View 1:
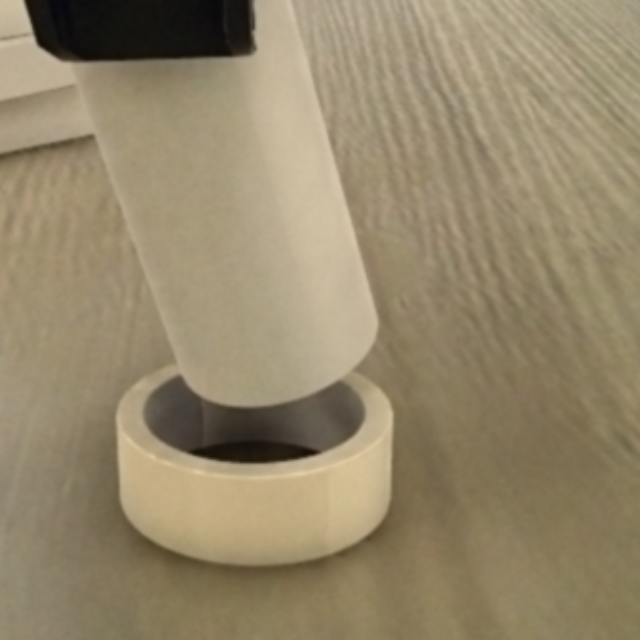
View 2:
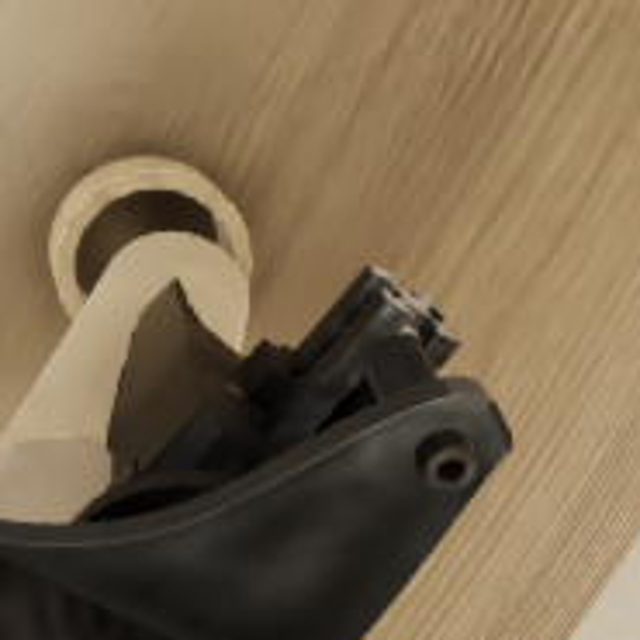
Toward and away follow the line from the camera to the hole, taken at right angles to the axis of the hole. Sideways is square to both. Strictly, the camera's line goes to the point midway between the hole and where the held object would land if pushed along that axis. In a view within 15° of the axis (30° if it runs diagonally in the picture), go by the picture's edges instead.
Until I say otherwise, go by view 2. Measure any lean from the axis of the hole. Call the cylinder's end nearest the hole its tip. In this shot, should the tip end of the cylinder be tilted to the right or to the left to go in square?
It should be tilted to the left.
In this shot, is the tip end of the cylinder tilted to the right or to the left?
It's tilted to the right.
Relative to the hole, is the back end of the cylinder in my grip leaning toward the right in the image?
No
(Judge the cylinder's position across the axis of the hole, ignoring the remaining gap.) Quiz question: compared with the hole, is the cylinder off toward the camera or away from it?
Away from it
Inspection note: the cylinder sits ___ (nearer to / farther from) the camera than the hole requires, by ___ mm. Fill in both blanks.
Farther from, 4.3 mm
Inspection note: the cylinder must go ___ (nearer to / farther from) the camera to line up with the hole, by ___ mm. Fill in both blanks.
Nearer to, 4.3 mm
